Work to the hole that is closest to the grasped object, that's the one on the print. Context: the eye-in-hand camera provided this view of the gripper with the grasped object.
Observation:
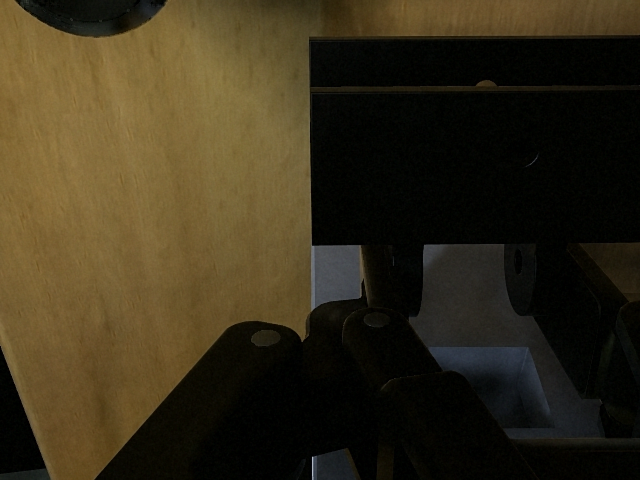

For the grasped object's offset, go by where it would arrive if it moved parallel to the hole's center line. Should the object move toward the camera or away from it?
toward
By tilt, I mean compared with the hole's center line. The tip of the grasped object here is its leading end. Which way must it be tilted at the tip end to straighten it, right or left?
left
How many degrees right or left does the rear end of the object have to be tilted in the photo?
2° right.
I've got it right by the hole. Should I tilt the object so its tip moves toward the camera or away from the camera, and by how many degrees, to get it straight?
Tip away from the camera, 5°
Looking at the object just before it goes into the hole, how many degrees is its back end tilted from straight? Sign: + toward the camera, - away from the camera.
-5°
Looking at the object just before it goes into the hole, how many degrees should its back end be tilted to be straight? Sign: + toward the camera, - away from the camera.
+5°
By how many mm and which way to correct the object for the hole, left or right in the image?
4.2 mm right
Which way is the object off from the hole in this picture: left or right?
left
